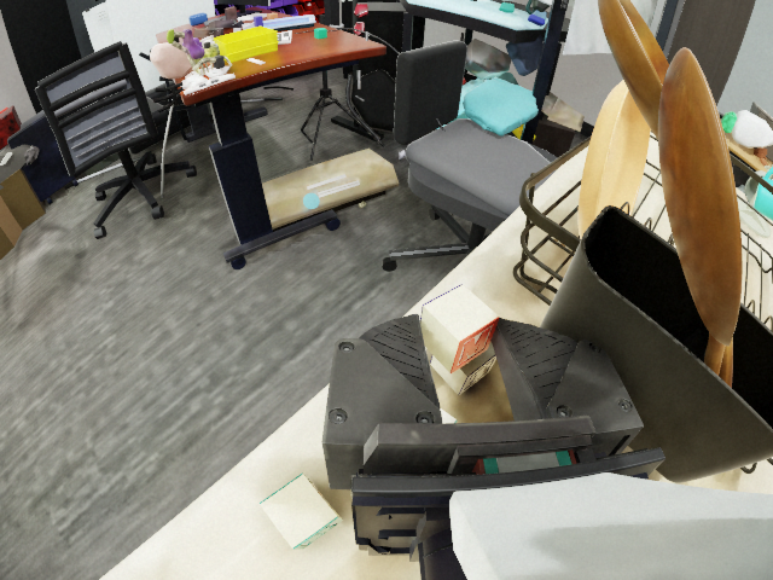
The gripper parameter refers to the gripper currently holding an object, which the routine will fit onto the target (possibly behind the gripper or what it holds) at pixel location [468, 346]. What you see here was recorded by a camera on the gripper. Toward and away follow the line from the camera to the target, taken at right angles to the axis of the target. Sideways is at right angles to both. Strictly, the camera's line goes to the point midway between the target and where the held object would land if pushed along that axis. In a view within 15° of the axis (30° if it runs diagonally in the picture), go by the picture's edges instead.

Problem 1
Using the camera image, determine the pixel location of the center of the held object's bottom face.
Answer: [452, 344]
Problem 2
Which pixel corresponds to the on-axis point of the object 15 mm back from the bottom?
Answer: [457, 327]
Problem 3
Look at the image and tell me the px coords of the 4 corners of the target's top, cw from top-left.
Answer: [435, 342], [469, 318], [501, 351], [468, 377]
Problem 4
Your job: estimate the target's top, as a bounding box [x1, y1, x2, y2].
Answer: [435, 318, 501, 377]
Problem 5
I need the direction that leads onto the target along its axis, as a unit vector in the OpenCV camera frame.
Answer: [-0.03, 0.62, 0.78]
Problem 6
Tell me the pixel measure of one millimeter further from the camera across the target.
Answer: 1.4
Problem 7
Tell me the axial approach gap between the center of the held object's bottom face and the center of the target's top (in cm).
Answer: 1.12
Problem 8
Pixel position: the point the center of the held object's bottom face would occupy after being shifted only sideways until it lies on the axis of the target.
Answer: [472, 337]
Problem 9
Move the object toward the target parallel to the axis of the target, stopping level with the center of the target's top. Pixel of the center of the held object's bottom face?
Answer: [449, 353]
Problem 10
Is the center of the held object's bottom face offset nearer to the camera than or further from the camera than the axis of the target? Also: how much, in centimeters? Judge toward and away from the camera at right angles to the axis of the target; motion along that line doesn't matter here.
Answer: 0.95 cm nearer
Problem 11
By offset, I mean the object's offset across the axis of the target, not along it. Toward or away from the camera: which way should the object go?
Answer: Away from the camera
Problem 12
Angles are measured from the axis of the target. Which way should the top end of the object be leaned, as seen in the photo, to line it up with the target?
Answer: Right
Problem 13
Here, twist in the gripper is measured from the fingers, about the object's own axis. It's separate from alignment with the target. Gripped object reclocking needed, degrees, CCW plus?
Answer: -35°
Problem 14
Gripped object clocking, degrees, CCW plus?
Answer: +35°
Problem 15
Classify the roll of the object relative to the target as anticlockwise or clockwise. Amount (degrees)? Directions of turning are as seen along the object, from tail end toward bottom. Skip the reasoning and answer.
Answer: 2 degrees clockwise
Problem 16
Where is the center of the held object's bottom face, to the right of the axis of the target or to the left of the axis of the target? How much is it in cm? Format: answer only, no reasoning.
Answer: 0.97 cm left
